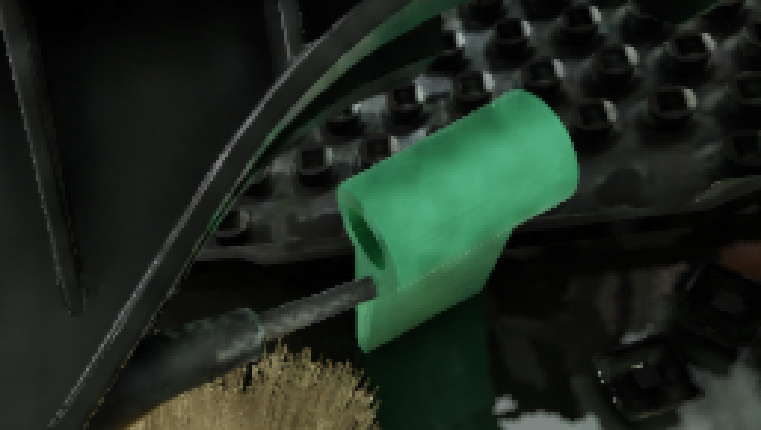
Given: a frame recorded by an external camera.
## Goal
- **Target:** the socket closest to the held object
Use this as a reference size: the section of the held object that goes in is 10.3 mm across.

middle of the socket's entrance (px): [366, 239]
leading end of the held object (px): [372, 286]
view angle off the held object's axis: 76°
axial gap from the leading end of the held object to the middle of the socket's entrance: 3.8 mm
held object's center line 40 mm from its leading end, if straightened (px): [178, 392]
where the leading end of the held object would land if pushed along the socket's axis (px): [391, 276]
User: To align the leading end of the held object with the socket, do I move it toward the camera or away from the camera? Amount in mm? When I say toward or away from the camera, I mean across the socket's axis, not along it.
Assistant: Can't tell exactly from this view: probably between 4.0 mm toward and 6.0 mm away. I'd look again from closer, or from another side.
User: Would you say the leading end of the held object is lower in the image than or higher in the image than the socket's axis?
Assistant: lower
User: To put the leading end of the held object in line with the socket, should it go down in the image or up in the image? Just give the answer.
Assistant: up
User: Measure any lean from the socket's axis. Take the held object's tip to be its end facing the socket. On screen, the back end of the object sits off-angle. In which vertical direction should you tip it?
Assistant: Down
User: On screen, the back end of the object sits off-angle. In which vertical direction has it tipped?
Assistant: Up
